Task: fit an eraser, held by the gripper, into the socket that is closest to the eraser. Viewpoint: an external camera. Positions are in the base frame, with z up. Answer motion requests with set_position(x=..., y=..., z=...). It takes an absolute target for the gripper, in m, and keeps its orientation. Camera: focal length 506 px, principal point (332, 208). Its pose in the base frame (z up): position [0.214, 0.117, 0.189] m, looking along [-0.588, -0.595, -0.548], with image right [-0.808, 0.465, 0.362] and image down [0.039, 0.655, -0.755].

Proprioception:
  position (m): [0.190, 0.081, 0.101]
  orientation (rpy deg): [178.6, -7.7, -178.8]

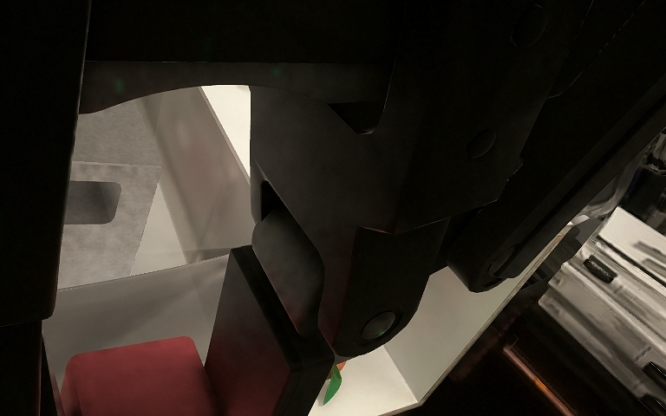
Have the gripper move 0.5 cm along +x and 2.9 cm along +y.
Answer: set_position(x=0.195, y=0.110, z=0.101)
